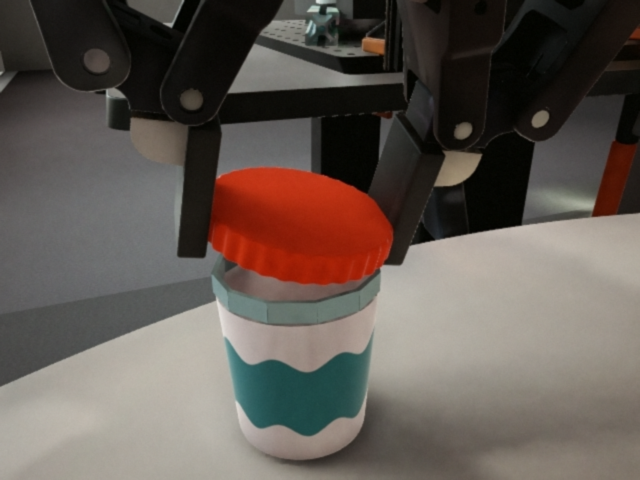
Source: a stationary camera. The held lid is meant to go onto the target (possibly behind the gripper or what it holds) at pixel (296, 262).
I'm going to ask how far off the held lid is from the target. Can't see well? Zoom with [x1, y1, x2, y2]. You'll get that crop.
[170, 100, 450, 380]
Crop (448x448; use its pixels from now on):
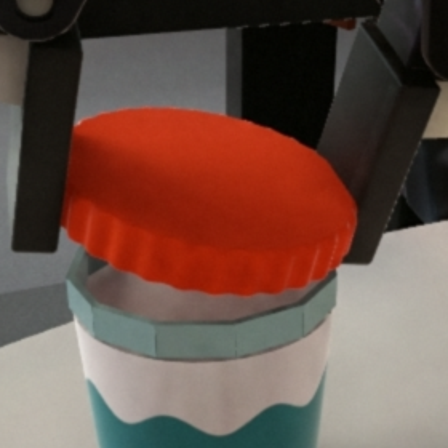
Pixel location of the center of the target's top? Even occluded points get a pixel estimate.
(203, 260)
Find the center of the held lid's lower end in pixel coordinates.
(199, 210)
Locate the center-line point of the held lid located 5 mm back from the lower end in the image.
(205, 184)
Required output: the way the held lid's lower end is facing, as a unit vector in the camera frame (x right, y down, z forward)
[-0.20, 0.86, 0.48]
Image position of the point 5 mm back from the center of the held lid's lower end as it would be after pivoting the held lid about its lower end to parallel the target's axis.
(199, 182)
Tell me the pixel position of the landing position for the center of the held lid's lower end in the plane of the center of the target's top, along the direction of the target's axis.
(201, 251)
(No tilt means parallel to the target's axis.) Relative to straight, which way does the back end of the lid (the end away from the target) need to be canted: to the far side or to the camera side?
Far side
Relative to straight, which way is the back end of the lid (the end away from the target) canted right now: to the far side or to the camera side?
Camera side
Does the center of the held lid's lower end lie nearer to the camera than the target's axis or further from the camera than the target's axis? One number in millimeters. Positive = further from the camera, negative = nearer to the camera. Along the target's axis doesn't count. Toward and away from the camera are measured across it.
3.6
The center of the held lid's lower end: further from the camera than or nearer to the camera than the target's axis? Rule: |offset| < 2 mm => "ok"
Further
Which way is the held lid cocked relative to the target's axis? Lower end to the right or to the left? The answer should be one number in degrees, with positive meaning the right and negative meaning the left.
-12
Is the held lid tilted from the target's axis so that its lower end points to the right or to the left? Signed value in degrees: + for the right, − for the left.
-12
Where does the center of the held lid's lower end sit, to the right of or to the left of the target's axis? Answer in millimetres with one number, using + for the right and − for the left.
-0.2
